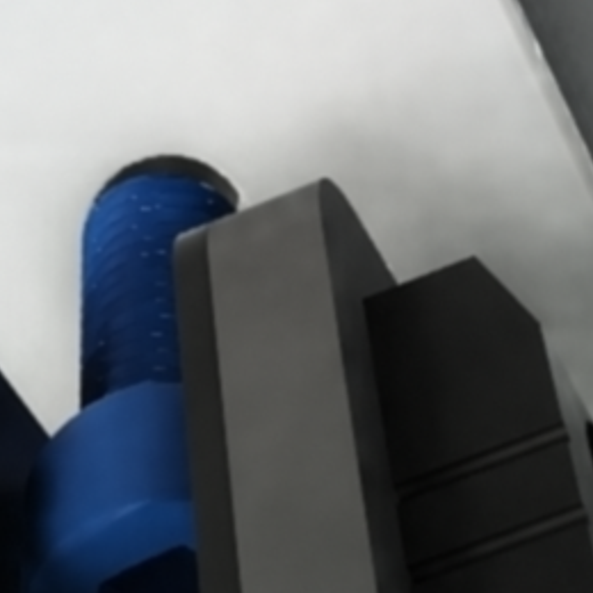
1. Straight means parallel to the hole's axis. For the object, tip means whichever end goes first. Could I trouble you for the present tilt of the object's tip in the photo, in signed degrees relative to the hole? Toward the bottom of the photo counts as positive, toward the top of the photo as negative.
-20.7°
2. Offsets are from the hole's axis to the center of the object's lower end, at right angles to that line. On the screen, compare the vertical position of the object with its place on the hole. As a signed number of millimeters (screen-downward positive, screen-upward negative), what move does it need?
+3 mm
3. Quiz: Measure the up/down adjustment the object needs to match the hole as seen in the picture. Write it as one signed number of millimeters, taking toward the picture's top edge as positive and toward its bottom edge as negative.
-3 mm
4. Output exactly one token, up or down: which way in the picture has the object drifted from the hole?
up
